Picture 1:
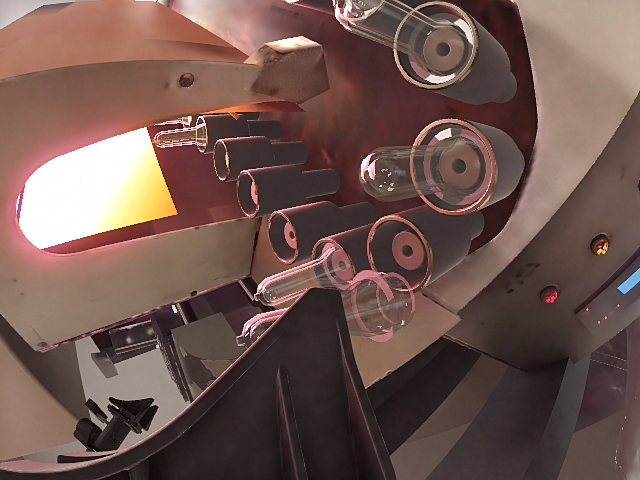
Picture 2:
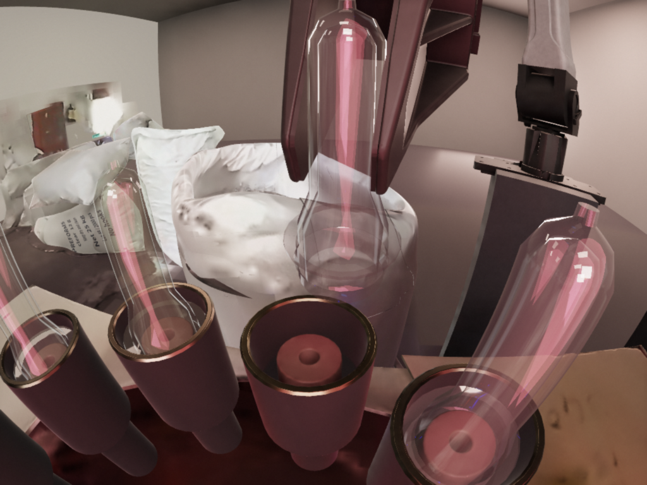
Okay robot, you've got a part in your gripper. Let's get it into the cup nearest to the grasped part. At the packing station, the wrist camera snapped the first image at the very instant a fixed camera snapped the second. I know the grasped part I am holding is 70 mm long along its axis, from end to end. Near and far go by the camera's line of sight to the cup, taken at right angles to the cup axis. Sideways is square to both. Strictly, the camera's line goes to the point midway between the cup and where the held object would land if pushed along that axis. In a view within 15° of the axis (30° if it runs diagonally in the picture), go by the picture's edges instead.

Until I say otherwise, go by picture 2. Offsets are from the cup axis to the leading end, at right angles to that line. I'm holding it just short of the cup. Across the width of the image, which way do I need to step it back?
To the left.
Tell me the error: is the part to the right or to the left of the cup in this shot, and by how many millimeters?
To the right, 9.3 millimeters
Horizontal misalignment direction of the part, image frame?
right
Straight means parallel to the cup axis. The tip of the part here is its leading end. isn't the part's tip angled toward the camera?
no
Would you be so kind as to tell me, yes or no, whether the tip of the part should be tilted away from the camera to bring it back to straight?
No
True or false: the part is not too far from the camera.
False
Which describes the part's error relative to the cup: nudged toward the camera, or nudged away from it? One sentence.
It's nudged away from the camera.
